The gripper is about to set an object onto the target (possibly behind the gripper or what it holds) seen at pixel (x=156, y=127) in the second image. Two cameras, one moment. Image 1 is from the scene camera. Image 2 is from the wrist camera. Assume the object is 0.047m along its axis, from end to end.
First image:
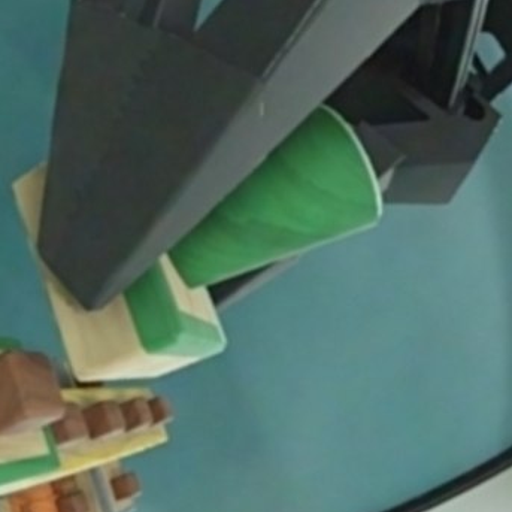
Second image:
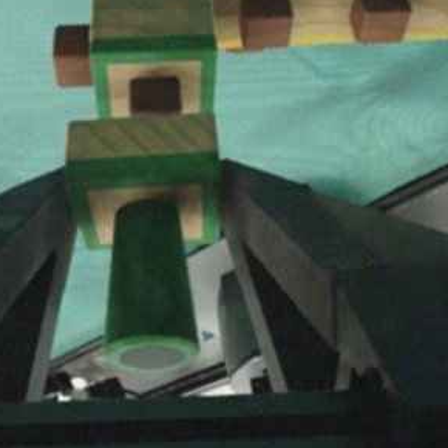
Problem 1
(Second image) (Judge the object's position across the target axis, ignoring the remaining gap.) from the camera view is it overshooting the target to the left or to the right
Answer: to the left
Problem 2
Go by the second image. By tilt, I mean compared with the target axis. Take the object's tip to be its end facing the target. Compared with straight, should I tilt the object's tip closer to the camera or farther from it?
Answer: Farther from the camera.
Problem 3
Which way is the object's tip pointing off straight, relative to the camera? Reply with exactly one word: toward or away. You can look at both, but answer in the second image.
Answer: toward
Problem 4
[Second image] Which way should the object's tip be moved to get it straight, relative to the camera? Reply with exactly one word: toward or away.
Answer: away
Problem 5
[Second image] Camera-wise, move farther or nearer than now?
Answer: Farther
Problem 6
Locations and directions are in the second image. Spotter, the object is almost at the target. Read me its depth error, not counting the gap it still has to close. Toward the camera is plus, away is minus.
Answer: +9.3 mm
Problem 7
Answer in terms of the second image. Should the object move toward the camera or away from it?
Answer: away
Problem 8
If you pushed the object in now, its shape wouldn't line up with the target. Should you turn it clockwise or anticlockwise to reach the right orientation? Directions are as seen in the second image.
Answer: Turn it clockwise.
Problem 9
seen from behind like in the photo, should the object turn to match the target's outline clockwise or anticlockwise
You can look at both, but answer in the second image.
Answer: clockwise
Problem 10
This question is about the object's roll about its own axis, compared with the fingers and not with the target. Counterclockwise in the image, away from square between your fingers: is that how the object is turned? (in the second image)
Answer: Yes
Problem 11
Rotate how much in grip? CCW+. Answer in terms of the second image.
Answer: -2°
